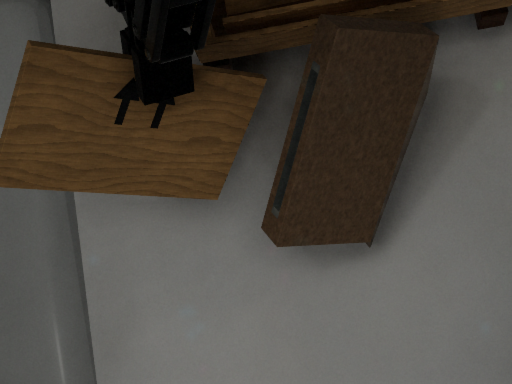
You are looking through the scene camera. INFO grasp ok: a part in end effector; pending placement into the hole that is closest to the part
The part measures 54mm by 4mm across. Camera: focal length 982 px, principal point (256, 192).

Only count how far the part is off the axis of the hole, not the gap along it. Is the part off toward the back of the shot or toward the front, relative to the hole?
Toward the back
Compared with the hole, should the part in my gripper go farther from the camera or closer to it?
It should go closer to the camera.
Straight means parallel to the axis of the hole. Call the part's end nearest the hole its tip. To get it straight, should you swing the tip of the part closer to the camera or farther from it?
closer
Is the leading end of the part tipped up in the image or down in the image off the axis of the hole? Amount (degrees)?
Down, 4°
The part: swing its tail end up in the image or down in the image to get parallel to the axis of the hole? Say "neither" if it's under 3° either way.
Down
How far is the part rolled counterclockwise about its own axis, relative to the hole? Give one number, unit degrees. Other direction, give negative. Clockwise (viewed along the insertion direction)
-5
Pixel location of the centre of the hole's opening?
(294, 142)
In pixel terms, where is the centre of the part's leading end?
(239, 139)
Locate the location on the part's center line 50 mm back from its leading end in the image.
(119, 126)
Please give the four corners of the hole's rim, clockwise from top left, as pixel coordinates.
(311, 68), (318, 73), (279, 212), (273, 205)
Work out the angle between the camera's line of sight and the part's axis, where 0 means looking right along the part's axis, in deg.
58°
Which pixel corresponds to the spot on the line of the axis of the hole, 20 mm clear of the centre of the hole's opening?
(245, 141)
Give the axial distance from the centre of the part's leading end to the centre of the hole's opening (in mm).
5.7 mm
